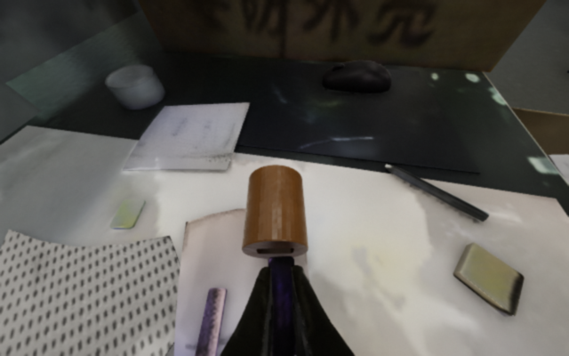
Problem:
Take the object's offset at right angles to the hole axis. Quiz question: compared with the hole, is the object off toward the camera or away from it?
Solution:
Away from it
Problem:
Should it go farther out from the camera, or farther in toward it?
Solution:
Farther in toward the camera, 3.7 mm.
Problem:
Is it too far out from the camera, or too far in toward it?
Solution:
Too far out from the camera, 3.7 mm.
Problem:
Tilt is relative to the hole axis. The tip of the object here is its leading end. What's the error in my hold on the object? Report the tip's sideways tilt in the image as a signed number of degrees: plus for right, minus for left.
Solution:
-1.5°
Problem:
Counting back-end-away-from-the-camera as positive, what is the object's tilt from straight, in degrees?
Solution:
15.7 degrees
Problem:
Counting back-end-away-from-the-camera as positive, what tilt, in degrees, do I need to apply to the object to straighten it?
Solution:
-15.7 degrees
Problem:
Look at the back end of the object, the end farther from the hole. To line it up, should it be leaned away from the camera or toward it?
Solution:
Toward it
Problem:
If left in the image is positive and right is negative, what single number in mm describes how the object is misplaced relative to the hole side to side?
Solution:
-2.7 mm
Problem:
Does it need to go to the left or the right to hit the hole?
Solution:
left
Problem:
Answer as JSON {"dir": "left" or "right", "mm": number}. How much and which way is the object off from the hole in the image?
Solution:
{"dir": "right", "mm": 2.7}
